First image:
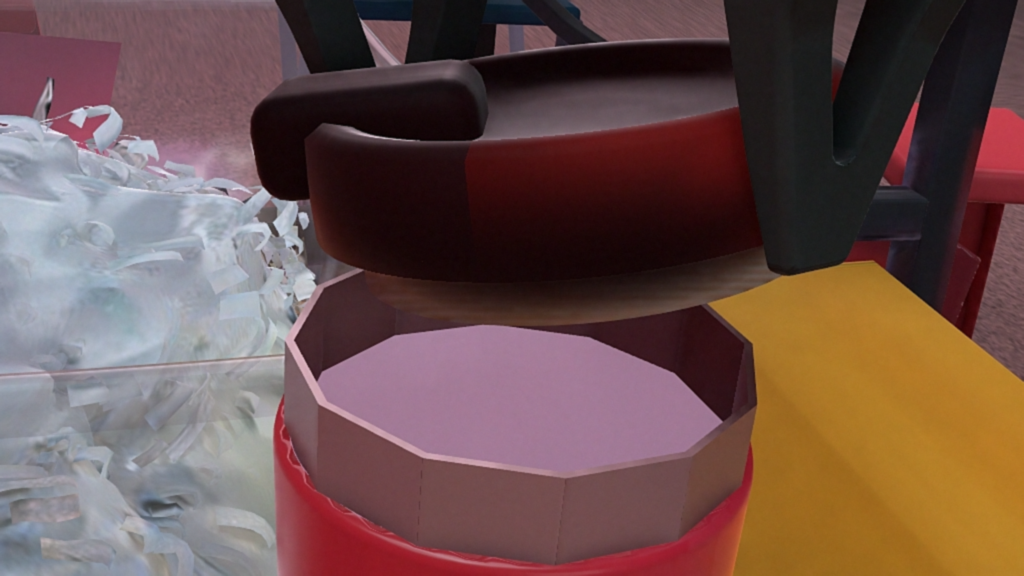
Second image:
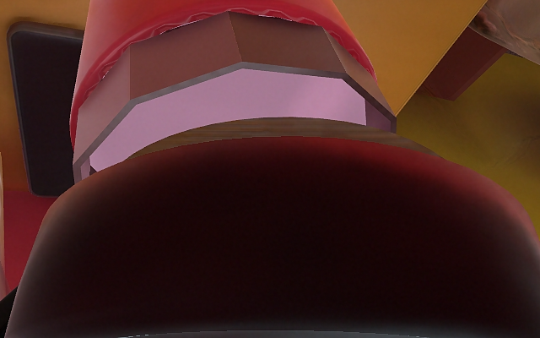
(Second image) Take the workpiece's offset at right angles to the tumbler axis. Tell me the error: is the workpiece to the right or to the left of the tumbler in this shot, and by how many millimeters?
To the right, 5.3 millimeters

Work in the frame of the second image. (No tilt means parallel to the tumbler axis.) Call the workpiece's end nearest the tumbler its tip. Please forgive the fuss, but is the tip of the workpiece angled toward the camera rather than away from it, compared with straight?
Yes

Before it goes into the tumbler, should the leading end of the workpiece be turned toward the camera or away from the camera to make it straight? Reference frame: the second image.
away

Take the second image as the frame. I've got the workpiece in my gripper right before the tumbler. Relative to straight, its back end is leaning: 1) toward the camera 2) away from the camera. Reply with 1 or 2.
2

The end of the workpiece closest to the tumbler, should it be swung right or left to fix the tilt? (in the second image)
It should be swung left.

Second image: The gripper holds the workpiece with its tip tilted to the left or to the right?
The tip is tilted to the right.

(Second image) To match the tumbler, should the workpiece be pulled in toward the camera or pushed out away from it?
Pushed out

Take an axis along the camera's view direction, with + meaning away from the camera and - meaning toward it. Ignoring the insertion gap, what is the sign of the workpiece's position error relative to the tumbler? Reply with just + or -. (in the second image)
-

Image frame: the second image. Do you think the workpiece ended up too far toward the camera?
Yes
